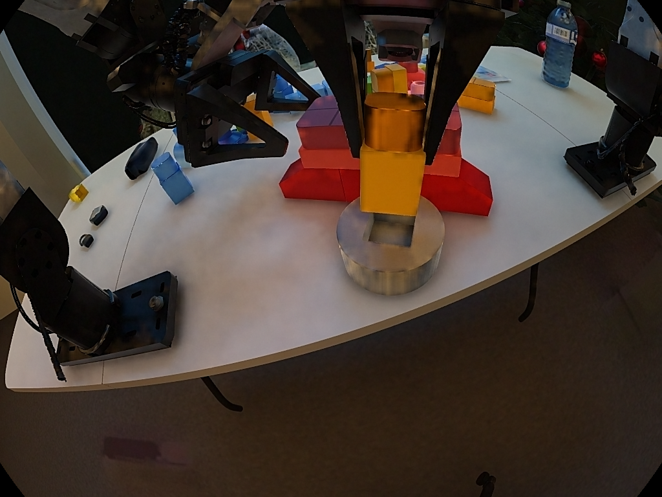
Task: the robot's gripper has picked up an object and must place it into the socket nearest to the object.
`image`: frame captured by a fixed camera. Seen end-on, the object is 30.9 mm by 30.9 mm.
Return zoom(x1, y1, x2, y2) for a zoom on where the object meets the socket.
zoom(240, 80, 500, 340)
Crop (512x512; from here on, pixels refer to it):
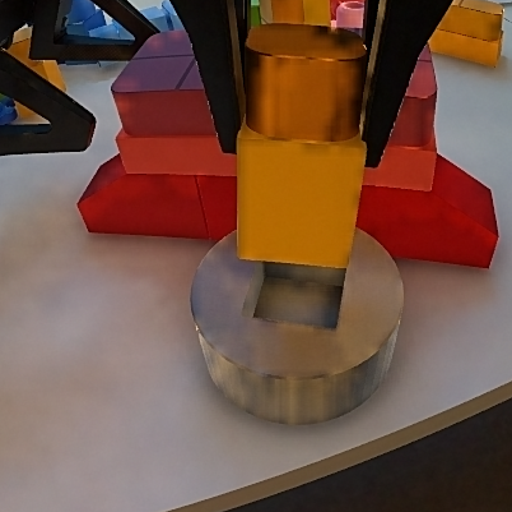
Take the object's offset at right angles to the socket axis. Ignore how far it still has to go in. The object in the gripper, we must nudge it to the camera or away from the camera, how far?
Away from the camera, 2.3 mm.
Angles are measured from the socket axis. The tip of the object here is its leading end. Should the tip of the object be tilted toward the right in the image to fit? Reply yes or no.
yes
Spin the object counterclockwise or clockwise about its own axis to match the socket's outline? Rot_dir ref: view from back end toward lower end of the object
clockwise
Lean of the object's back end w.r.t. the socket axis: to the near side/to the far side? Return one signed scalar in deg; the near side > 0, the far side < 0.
-6
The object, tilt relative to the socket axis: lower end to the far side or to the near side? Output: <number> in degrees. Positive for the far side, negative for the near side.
-6
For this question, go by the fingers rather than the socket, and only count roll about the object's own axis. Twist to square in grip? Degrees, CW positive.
+2°
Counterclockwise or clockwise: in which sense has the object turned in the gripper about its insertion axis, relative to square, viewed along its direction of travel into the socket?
Counterclockwise
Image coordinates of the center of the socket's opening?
(296, 285)
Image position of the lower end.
(294, 230)
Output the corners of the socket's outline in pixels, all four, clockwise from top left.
(261, 247), (348, 257), (336, 329), (239, 315)
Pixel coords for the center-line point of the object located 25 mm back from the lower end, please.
(300, 156)
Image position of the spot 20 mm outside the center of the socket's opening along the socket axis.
(294, 243)
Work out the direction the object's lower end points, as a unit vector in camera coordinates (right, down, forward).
[0.07, 0.67, 0.74]
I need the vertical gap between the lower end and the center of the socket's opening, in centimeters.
2.76 cm
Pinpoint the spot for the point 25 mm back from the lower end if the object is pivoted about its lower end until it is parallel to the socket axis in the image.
(290, 162)
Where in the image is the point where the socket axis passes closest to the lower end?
(293, 225)
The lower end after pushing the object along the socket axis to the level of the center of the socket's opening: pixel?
(297, 290)
